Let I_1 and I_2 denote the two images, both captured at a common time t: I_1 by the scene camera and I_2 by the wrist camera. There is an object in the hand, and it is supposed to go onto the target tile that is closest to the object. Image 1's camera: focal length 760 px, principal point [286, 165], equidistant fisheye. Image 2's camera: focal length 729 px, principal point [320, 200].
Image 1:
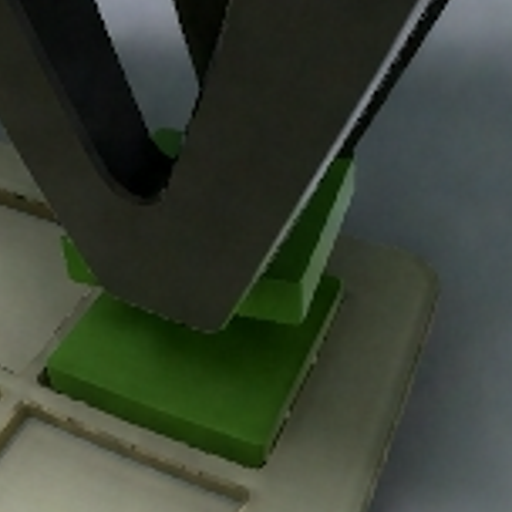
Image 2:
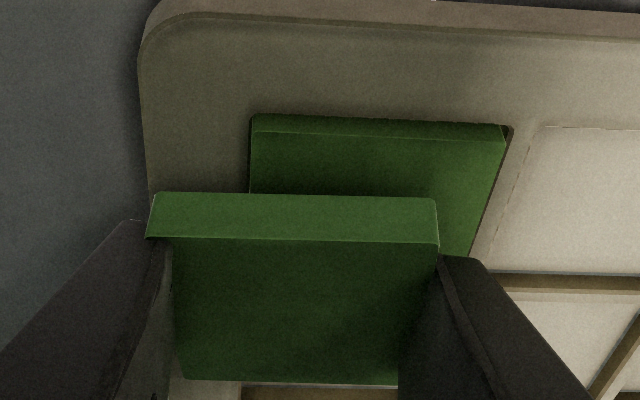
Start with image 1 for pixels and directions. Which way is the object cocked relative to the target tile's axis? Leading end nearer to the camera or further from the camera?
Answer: nearer
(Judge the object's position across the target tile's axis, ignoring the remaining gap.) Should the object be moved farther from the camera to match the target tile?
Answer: No
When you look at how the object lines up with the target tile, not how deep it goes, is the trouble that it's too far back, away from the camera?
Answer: Yes
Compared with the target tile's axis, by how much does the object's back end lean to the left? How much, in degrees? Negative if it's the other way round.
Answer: 1.6
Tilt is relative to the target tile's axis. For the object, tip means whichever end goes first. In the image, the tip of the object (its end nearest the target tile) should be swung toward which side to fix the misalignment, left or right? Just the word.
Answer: left
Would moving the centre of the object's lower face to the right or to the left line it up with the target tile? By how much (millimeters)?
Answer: left, 2.8 mm
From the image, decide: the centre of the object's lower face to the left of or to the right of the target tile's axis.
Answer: right
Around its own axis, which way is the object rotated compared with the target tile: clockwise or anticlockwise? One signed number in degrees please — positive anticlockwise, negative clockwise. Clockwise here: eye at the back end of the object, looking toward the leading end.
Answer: 5.3
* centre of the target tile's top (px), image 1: [200, 321]
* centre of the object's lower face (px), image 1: [220, 233]
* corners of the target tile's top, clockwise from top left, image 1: [154, 224], [346, 278], [263, 447], [41, 363]
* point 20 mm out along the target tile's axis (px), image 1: [189, 171]
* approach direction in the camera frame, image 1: [-0.02, 0.82, 0.57]
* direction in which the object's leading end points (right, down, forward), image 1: [0.02, 0.86, 0.50]
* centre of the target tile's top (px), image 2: [364, 226]
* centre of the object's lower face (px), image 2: [297, 276]
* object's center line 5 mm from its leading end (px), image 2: [294, 318]
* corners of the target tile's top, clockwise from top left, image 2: [250, 129], [510, 142], [452, 301], [244, 295]
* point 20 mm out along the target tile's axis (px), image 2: [382, 390]
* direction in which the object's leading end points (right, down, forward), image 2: [0.03, -0.74, 0.67]
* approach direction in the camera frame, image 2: [-0.04, -0.70, 0.71]
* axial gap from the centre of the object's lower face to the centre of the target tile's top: 6.7 mm
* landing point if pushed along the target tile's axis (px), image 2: [296, 228]
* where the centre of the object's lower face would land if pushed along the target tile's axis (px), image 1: [222, 276]
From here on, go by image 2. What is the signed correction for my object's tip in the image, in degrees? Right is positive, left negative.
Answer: -4.2°
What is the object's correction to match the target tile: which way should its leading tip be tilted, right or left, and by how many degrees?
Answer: Left, 4.2 degrees
